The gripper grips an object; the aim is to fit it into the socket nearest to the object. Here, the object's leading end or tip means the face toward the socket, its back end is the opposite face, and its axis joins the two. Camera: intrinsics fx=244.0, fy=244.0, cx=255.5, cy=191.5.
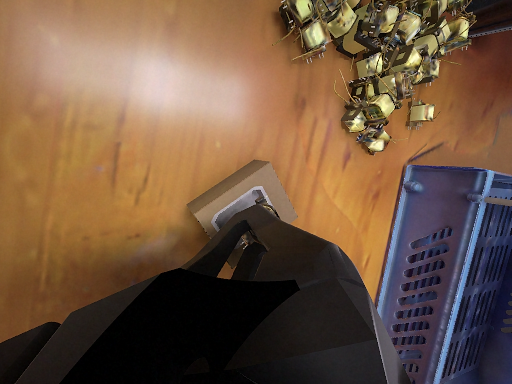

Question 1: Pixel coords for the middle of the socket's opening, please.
x=246, y=217

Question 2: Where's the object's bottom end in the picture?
x=253, y=221

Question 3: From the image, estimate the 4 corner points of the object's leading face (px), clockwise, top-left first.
x=225, y=224, x=263, y=192, x=277, y=218, x=243, y=250

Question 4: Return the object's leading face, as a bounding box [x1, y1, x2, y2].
[225, 192, 277, 250]

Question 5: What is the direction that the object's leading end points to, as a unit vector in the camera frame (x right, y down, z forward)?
[-0.54, -0.07, 0.84]

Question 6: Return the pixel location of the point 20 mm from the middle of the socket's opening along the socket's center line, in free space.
x=261, y=228

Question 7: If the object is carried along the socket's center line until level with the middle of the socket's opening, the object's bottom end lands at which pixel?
x=243, y=214

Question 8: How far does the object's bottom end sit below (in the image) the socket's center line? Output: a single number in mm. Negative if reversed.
-2

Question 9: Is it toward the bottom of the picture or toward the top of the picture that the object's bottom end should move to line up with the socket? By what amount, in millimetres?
2 mm down

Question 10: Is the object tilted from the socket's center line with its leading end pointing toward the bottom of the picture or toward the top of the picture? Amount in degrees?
5.1 deg down

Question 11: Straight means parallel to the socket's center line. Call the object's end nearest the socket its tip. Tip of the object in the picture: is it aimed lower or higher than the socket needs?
lower

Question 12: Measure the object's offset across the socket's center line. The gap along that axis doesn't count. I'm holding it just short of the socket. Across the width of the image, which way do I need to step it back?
To the right.

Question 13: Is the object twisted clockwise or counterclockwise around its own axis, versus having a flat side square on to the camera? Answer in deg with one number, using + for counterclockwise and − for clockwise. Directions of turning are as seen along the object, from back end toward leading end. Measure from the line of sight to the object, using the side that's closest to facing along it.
-34.6
